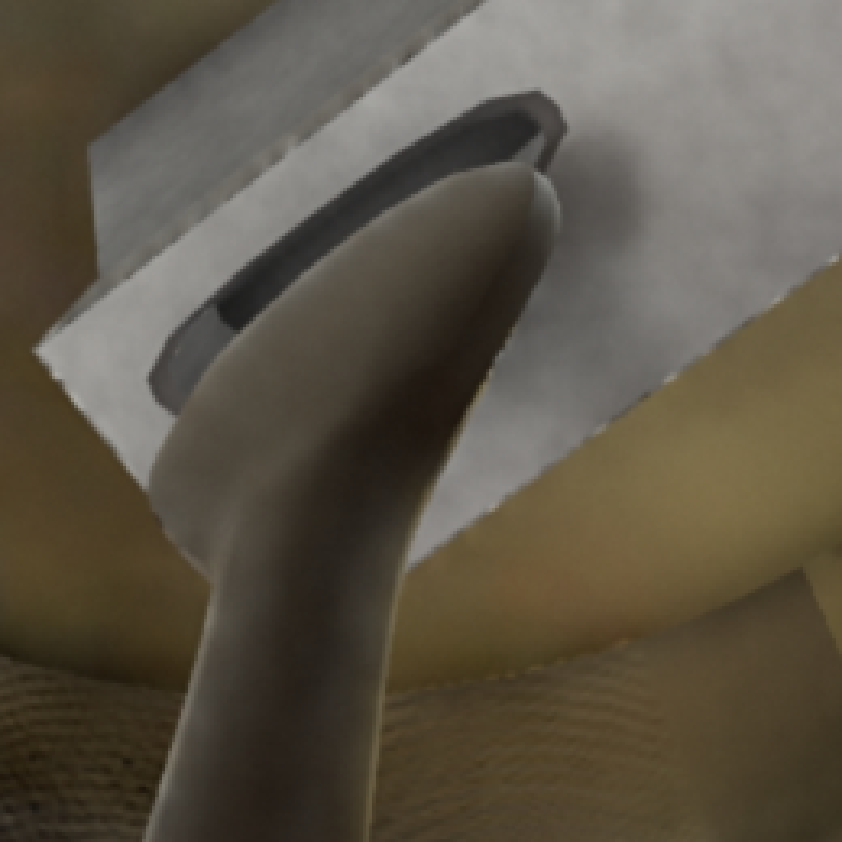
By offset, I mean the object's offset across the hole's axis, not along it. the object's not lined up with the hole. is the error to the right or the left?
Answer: to the right
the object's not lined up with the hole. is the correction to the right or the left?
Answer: to the left
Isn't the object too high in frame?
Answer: Yes
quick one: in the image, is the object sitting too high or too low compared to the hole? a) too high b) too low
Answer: a
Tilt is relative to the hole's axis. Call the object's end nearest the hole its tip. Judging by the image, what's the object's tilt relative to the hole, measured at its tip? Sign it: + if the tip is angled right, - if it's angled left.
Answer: -2°
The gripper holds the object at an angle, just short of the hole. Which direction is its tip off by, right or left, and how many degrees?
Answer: Left, 2 degrees
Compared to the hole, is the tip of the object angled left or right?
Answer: Left.
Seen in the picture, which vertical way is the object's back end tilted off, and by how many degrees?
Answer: Down, 3°
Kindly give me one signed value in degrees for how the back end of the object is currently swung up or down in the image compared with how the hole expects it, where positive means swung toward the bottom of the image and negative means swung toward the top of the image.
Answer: +3°
